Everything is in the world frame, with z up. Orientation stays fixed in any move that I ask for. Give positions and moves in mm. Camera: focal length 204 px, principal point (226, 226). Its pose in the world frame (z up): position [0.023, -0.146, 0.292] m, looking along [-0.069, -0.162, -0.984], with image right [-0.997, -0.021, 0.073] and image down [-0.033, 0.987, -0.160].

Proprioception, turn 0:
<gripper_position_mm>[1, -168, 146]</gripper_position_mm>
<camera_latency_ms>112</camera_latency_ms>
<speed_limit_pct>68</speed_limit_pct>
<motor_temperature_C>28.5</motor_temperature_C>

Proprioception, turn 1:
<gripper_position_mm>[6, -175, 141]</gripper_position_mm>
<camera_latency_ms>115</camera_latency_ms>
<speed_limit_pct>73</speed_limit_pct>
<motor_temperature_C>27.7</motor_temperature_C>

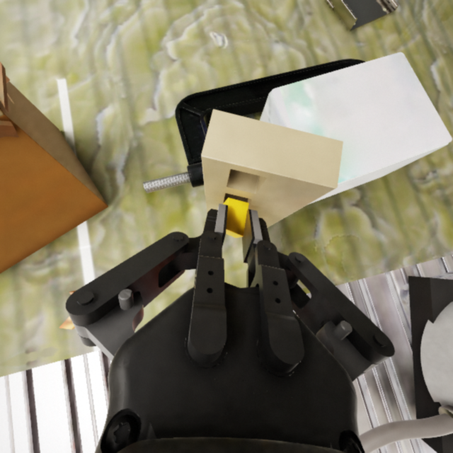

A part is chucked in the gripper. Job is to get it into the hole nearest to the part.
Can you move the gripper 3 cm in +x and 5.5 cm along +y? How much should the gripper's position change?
[30, 55, 0]
